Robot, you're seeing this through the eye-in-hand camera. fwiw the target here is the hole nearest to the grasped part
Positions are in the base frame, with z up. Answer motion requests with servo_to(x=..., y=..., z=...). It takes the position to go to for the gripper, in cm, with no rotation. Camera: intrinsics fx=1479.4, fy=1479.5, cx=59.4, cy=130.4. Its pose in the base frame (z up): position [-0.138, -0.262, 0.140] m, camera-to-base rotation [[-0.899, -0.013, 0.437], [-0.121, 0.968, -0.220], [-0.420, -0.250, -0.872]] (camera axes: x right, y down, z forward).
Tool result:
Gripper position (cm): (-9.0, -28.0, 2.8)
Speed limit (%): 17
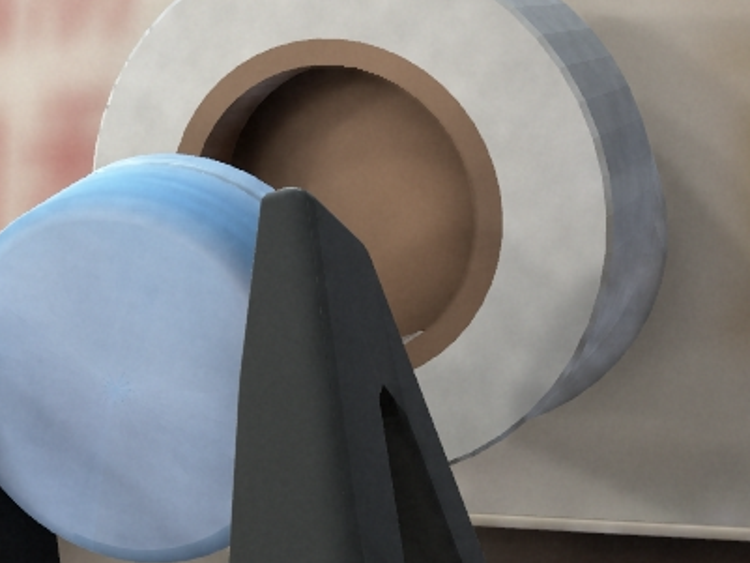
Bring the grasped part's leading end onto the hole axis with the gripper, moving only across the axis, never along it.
servo_to(x=-9.0, y=-28.5, z=3.0)
